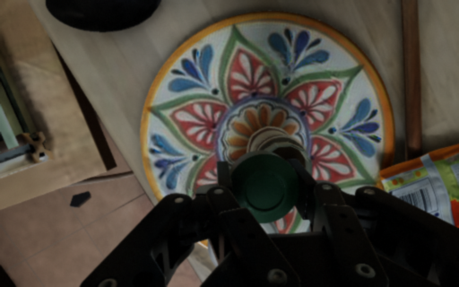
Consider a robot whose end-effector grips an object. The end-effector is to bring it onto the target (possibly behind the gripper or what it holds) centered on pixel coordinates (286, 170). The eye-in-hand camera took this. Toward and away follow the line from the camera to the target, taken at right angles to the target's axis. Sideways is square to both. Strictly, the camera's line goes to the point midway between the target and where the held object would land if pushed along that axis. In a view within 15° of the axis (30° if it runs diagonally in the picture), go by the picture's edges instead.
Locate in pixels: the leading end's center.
x=259, y=181
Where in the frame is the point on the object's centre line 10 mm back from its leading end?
x=262, y=187
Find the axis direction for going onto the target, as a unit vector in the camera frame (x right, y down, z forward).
[0.03, -0.14, 0.99]
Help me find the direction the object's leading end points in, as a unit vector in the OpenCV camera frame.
[-0.06, -0.17, 0.98]
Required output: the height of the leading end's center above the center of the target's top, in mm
10.4
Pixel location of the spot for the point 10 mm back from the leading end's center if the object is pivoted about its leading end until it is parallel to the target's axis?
x=260, y=186
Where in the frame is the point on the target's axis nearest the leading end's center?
x=289, y=174
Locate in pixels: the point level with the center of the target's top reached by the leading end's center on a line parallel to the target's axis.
x=258, y=177
